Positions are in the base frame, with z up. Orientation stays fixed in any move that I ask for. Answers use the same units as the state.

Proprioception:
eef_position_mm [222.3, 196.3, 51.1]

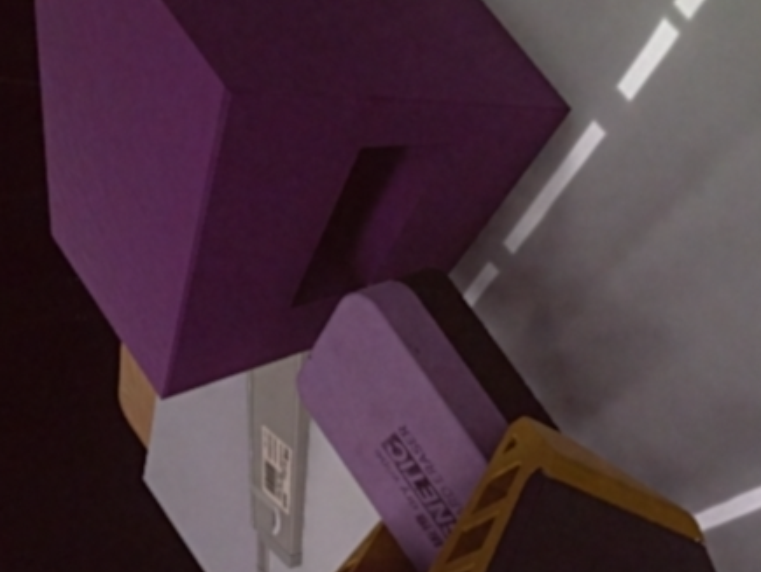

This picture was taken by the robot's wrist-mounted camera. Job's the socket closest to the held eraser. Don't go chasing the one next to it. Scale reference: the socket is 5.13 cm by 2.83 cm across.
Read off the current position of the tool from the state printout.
[222.3, 196.3, 51.1]
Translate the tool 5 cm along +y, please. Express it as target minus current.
[0.0, 50.0, 0.0]
